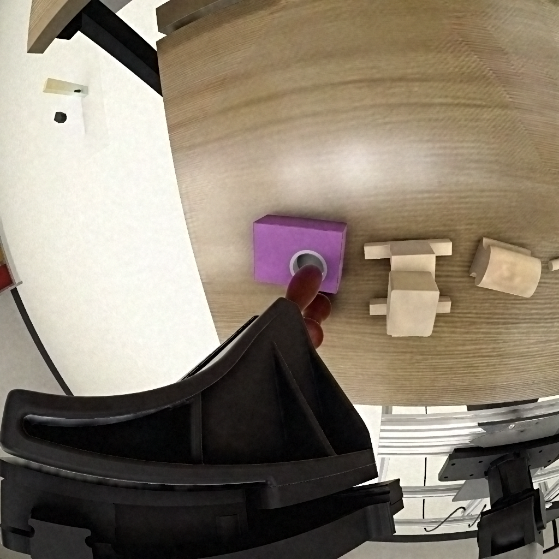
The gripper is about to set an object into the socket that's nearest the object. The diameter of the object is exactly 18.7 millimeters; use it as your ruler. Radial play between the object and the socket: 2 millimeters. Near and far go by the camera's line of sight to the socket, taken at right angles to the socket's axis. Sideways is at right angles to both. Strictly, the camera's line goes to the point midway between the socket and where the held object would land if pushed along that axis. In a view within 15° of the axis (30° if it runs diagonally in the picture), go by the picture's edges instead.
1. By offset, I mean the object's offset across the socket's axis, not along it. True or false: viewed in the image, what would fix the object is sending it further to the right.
False

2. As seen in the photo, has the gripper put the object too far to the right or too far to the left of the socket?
It has put it too far to the right.
